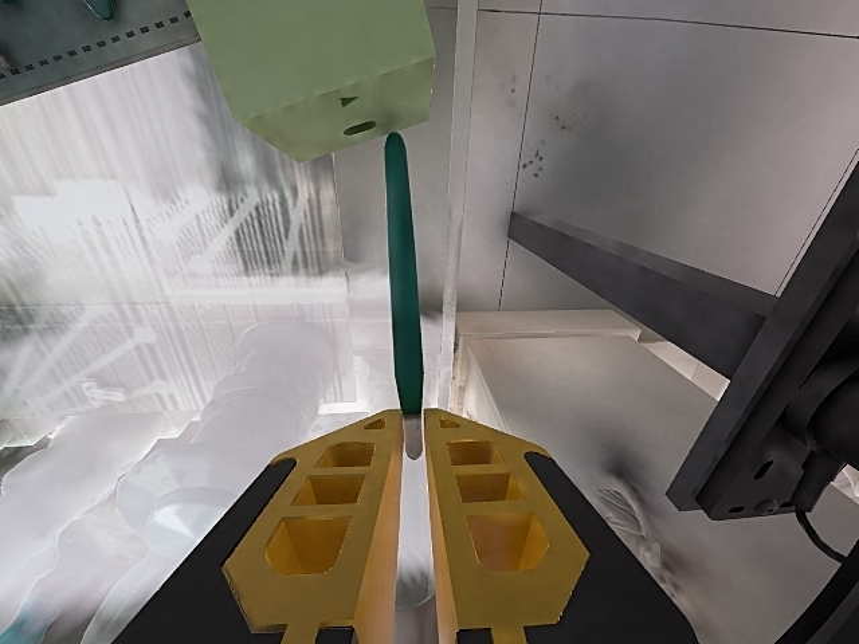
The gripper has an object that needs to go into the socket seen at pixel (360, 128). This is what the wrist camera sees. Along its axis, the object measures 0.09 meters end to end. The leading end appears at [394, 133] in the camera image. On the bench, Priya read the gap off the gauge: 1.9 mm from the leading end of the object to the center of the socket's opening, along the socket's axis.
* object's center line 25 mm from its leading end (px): [401, 240]
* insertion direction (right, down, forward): [-0.29, -0.92, -0.25]
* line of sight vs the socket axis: 71 degrees
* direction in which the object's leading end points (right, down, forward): [-0.05, -0.97, -0.24]
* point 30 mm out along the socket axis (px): [401, 257]
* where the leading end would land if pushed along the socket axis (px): [391, 124]

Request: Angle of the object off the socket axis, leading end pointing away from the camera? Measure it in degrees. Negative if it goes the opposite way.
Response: 0

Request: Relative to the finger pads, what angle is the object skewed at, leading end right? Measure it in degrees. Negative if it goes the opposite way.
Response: -2

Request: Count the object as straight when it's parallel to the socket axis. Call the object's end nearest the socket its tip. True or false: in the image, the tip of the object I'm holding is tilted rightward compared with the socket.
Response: True

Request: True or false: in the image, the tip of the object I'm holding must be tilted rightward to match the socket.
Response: False

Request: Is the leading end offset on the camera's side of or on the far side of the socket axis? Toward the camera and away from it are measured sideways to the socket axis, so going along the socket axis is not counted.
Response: far side

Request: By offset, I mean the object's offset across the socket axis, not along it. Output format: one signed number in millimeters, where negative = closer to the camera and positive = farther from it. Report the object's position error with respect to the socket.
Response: 3.9
